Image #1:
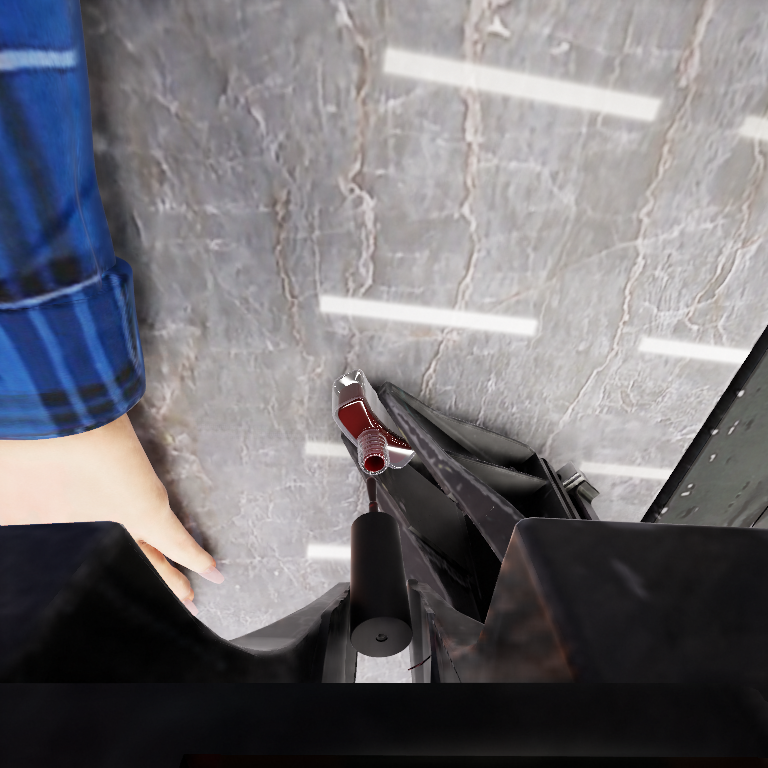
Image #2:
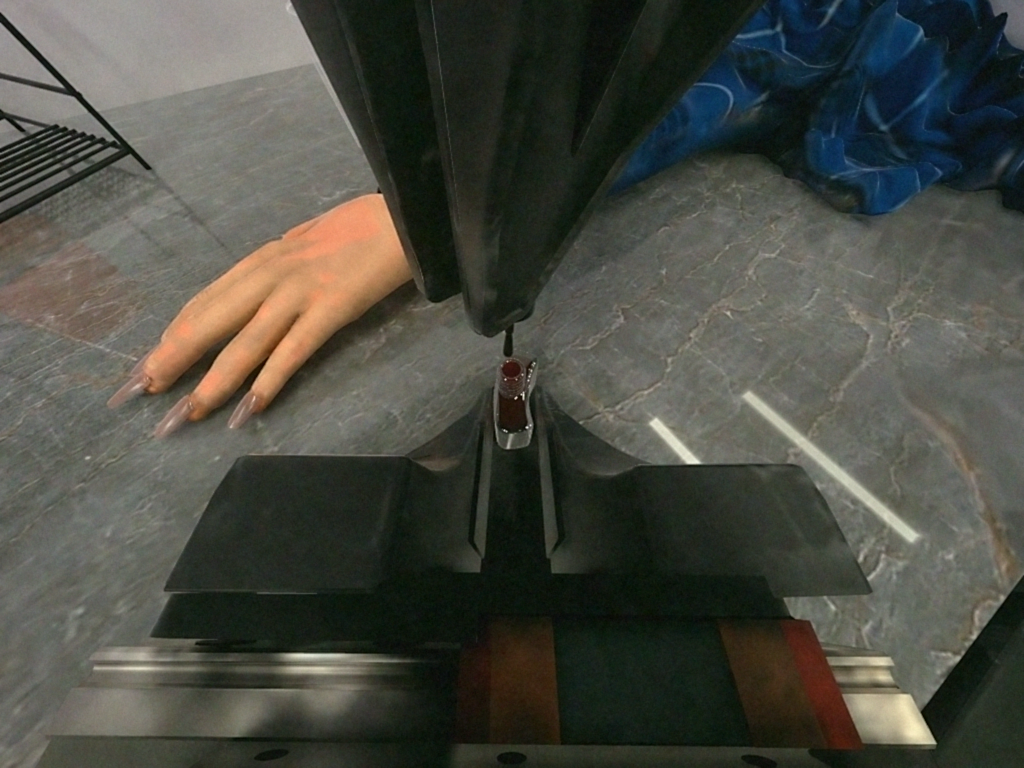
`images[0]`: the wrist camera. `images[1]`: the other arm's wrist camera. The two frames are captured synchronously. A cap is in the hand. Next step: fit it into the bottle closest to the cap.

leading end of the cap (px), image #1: x=371, y=480
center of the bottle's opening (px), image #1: x=374, y=463
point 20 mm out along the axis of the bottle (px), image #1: x=377, y=502
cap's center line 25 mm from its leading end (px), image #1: x=374, y=530
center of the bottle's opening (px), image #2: x=511, y=369
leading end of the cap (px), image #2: x=507, y=354
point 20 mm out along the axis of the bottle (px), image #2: x=509, y=338
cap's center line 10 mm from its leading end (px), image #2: x=508, y=336
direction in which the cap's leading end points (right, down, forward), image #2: [-0.04, 0.52, 0.85]
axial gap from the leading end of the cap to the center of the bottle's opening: 8.8 mm
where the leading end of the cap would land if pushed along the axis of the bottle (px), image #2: x=508, y=366
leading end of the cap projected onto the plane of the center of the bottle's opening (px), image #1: x=370, y=464
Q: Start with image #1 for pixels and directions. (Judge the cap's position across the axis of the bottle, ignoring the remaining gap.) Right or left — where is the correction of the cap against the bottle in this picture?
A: Right
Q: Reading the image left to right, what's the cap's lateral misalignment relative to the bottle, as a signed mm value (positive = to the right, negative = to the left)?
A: -1.6 mm
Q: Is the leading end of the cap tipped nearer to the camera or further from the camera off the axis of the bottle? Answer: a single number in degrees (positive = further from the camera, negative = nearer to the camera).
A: 5
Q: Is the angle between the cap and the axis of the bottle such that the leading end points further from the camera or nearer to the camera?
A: further
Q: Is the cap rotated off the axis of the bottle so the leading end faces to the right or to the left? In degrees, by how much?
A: 0°
